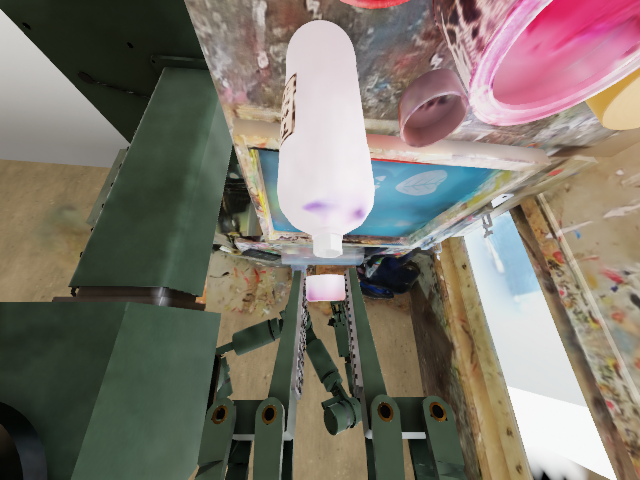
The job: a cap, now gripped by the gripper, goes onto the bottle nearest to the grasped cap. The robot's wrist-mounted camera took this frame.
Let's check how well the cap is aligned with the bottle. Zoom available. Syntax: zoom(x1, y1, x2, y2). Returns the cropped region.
zoom(270, 240, 370, 340)
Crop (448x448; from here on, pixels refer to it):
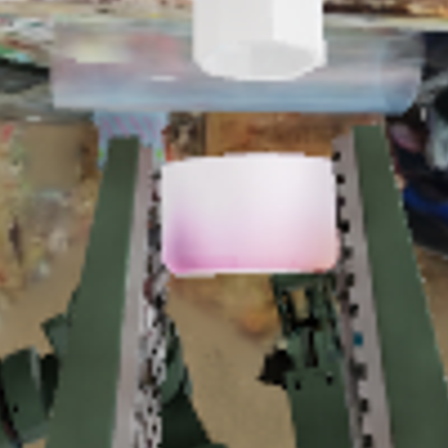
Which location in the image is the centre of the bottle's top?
(259, 61)
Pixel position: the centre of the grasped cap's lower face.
(247, 167)
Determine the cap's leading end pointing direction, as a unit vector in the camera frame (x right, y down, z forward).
[-0.03, -0.95, 0.31]
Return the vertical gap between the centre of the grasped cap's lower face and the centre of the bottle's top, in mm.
19.3 mm
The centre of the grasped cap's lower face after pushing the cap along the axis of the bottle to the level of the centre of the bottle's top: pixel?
(245, 51)
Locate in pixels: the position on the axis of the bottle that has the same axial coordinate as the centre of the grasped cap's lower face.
(262, 173)
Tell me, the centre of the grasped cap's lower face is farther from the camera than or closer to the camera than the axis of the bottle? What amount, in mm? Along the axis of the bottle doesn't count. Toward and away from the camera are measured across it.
Unclear from this view: somewhere between 8.0 mm closer and 3.0 mm farther. A closer look or another angle would help.
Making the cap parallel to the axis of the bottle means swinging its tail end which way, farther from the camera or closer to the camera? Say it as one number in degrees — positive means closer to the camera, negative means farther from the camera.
4
